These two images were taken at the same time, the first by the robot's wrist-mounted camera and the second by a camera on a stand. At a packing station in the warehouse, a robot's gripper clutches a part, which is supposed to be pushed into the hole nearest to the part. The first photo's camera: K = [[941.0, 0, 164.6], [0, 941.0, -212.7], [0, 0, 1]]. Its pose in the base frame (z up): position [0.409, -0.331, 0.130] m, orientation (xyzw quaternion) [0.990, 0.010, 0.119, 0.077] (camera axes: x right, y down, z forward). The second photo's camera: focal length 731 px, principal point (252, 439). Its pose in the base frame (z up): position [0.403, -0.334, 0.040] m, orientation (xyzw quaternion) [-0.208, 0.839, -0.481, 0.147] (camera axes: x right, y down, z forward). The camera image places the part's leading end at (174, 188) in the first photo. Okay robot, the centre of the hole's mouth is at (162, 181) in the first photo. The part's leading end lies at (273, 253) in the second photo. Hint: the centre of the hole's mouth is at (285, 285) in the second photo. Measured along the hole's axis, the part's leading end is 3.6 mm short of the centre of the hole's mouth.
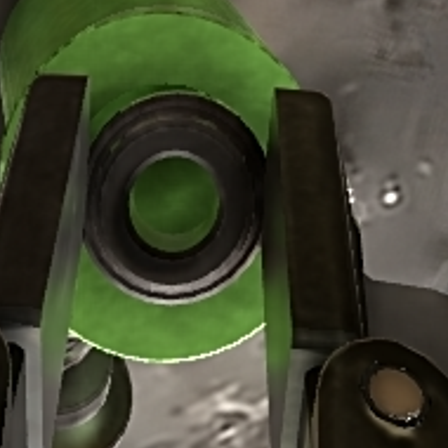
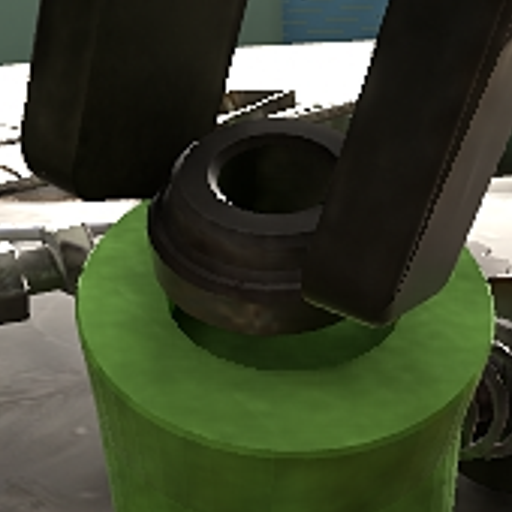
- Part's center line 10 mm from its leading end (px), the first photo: (173, 203)
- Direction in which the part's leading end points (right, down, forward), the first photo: [0.02, 0.23, 0.97]
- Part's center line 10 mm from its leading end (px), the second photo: (274, 172)
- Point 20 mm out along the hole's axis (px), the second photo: (298, 110)
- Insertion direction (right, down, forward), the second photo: [-0.02, 0.60, 0.80]
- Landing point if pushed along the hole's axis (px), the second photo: (271, 280)
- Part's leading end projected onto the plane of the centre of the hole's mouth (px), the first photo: (174, 182)
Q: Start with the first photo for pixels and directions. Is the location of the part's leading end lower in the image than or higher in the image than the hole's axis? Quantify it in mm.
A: 0.0 mm
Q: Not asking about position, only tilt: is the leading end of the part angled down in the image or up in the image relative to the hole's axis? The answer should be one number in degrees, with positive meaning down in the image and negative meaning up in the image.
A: 3
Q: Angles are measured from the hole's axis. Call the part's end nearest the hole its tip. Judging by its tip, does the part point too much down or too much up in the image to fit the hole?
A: down
